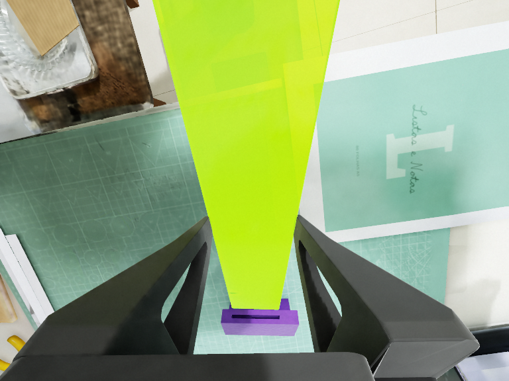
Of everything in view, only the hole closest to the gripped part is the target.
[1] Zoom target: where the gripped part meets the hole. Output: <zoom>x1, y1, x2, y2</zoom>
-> <zoom>180, 200, 340, 360</zoom>
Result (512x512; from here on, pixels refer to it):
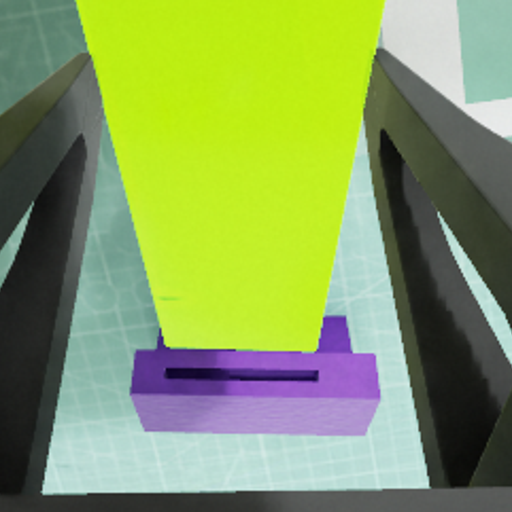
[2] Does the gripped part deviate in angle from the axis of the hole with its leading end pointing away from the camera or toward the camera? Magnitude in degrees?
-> away, 1 deg
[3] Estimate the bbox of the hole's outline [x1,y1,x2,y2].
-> [164, 367, 319, 382]
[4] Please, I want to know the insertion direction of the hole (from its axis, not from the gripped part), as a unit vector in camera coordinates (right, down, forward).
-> [0.01, 0.75, 0.66]
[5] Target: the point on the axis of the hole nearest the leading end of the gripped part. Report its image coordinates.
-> (241, 370)
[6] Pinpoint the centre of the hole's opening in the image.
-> (241, 374)
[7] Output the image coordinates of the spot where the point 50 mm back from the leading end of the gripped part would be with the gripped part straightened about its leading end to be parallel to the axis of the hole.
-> (239, 280)
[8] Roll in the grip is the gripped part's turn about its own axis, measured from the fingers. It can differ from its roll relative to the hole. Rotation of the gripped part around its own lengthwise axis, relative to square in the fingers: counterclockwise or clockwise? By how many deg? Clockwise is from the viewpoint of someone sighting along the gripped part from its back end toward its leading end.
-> clockwise, 2 deg
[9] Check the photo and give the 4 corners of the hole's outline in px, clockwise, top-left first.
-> (165, 367), (318, 370), (319, 382), (164, 379)
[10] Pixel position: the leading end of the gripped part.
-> (240, 345)
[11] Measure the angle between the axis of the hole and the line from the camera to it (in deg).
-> 16 deg
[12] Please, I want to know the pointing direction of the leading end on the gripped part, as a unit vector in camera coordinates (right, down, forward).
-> [0.01, 0.74, 0.67]
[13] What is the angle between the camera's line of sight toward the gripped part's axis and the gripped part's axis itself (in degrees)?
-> 18 deg
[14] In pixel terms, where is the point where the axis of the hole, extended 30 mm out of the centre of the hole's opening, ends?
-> (240, 340)
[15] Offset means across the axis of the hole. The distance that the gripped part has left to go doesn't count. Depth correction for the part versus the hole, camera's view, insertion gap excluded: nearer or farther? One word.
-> nearer
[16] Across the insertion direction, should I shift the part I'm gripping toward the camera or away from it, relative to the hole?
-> I should shift it toward the camera.
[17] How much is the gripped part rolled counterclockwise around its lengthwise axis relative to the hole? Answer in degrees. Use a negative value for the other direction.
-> -1
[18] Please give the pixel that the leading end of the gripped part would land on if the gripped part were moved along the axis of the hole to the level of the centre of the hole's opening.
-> (241, 349)
